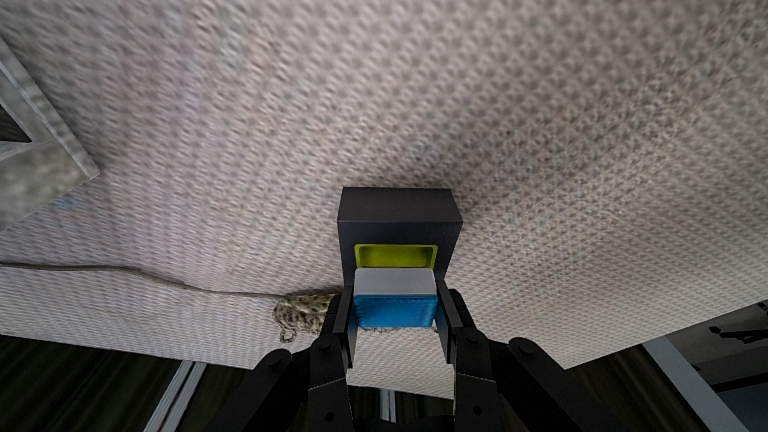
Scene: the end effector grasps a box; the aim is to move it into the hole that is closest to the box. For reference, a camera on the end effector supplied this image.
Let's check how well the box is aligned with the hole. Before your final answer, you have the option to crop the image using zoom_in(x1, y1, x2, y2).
zoom_in(320, 190, 460, 330)
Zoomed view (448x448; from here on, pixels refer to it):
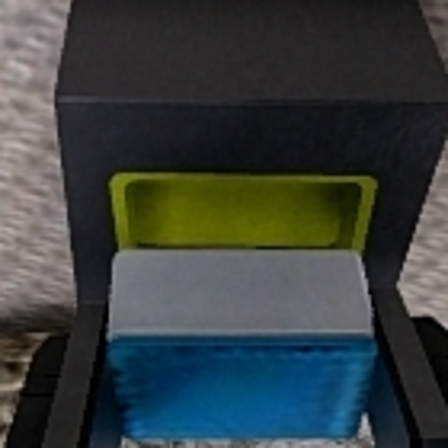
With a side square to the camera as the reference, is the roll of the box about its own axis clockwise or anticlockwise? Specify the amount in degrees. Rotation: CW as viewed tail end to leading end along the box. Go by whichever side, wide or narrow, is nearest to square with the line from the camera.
5.3° clockwise
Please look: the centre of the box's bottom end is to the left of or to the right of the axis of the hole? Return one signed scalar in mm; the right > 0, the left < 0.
-1.9
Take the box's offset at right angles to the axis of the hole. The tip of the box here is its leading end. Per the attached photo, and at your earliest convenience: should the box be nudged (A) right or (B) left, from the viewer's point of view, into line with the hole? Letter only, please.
A
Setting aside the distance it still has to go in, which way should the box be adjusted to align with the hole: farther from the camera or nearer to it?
Farther
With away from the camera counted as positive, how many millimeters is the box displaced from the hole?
-2.9 mm
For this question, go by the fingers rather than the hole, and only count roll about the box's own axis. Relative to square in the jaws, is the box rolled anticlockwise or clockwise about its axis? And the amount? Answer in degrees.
5.1° clockwise
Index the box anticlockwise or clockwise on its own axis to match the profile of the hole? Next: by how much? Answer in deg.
0.4° clockwise
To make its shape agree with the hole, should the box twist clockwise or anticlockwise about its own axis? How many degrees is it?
0.4° clockwise
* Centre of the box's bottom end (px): (236, 298)
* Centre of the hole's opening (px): (241, 238)
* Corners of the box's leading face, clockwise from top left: (114, 245), (367, 246), (340, 344), (121, 344)
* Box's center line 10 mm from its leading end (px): (239, 346)
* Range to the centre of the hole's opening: 16.6 cm
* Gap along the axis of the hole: 16.4 mm
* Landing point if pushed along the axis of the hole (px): (231, 230)
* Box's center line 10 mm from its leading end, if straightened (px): (239, 346)
